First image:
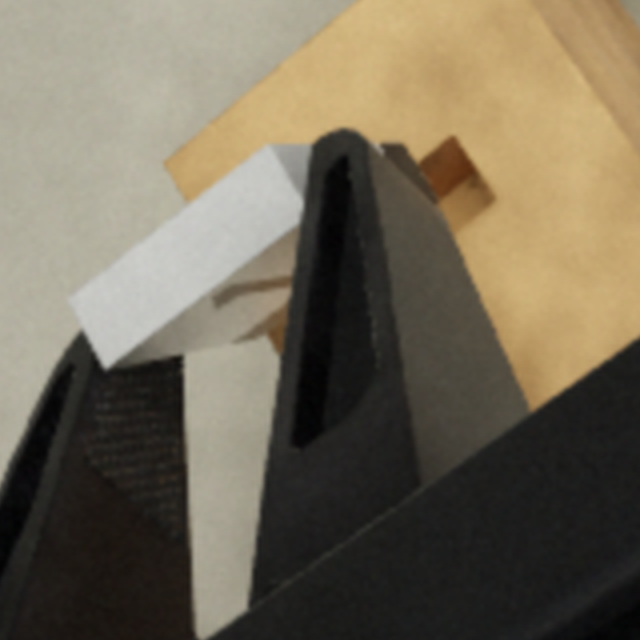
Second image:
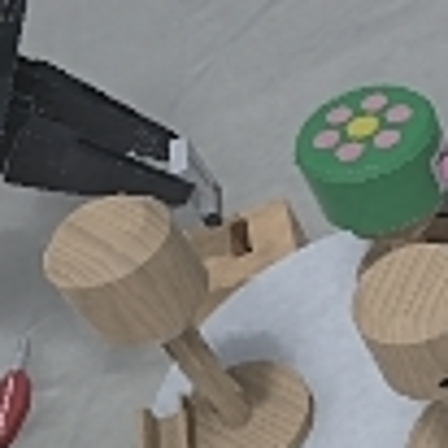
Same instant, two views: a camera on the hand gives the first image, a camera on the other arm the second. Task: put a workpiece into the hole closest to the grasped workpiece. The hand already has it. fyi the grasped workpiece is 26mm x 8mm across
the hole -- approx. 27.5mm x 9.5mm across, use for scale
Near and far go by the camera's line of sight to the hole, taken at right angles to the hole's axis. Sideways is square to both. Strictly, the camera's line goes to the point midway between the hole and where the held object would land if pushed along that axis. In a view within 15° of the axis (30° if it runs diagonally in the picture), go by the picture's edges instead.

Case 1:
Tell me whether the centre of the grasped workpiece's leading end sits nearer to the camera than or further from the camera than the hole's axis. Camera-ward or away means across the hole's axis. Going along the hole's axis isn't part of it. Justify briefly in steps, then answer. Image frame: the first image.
The first image: leading end at (336, 239), hole at (388, 236)
The second image: leading end at (216, 210), hole at (239, 238)
Let g be the gap along the axis, d the offset away from the first image's camera, and s the offset downward in the first image
s ≈ 0.2 mm
In the first image it looks 5.6 mm out along the axis: 0.41 g + 0.91 d = 5.6
In the second image it looks 16.2 mm out along the axis: 0.8 g + 0.4 d + 0.45 s = 16.2
Solving: g = 22.0 mm, d = -3.8 mm
Answer: nearer
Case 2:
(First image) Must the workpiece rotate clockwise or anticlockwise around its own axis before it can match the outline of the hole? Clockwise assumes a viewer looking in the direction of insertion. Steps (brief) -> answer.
Across its leading end, its midline runs from (318, 209) to (355, 269)
Matched to the hole, that would run from (317, 210) to (356, 269)
So it's rolled about 2° clockwise
Answer: anticlockwise
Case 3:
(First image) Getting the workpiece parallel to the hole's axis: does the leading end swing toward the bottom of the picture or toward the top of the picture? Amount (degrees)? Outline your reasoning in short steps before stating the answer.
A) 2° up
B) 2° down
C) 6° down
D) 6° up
Leading end at (336, 239)
30 mm back along its center line: (209, 254)
If it were straight, that would be at (203, 241)
The difference has a component of 13.2 px toward the bottom of the picture
At about 10.68 px/mm, that's 13.2 / 10.68 = 1.2 mm
Its tail end leans asin(1.2 / 30) = 2° that way, so its leading end points toward the top of the picture
Answer: B
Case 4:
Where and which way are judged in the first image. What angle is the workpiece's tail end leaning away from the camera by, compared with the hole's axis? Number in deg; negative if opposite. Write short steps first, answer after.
If it were straight, the workpiece would be seen about 25° from end-on
It's seen about 24° from end-on
Its tail end leans 25 - 24 = 1° nearer to the camera, so its leading end points further from the camera
Answer: -1
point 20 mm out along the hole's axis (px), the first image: (315, 237)
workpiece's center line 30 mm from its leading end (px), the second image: (183, 163)
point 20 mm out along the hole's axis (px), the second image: (222, 208)
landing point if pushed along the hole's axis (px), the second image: (236, 243)
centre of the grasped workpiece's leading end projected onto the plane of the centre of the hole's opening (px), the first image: (416, 238)
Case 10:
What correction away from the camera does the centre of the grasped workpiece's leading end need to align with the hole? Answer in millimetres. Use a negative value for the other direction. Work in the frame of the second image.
+2.2
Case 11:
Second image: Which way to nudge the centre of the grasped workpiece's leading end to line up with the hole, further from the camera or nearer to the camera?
further
